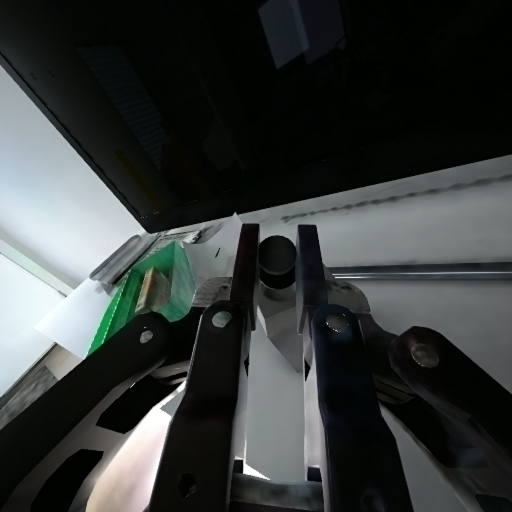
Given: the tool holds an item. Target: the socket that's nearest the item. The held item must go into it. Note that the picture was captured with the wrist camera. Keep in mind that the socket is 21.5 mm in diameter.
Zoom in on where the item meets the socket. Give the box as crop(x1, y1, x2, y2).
crop(200, 190, 370, 360)
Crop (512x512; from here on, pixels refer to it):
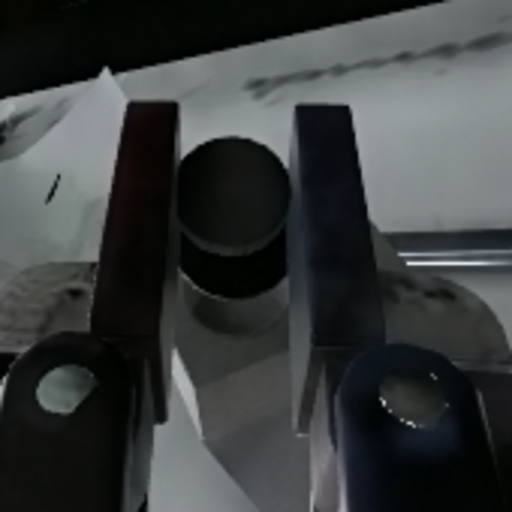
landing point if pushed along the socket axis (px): [240, 334]
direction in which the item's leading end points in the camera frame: [0.12, 0.39, 0.91]
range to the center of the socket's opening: 13.8 cm
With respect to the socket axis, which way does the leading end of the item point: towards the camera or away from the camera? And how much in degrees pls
19° away
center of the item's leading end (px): [234, 242]
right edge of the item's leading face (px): [297, 238]
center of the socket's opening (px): [235, 288]
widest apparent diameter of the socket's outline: 106 px
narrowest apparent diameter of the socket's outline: 88 px
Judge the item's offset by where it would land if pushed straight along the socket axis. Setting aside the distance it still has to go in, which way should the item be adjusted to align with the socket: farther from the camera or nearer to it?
Farther
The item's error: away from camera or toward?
Toward the camera.
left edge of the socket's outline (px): [182, 291]
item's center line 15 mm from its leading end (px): [231, 207]
